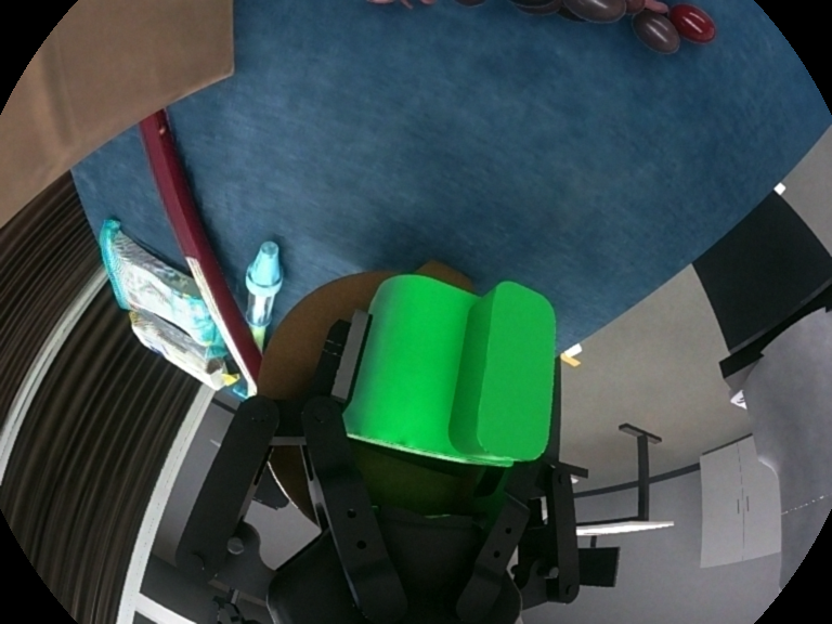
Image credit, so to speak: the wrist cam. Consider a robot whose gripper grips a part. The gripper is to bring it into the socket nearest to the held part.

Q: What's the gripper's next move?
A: Swing the part's back end 4.6 degrees right and 9.5 degrees up in the image, pivoting on its leading end. Roll it 5.5 degrees clockwise, as seen from its back end. Shift the part 5 mm right and 4 mm down in the image. Then slide it straight in.

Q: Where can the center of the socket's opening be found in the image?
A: (421, 399)

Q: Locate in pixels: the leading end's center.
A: (417, 383)

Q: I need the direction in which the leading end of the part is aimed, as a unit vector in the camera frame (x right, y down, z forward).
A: [-0.33, 0.37, 0.87]

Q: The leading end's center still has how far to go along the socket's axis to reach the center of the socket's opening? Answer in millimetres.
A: 7 mm

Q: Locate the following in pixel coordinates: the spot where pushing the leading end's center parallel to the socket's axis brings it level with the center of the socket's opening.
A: (411, 388)

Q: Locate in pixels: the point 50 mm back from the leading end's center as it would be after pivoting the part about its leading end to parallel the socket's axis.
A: (480, 334)
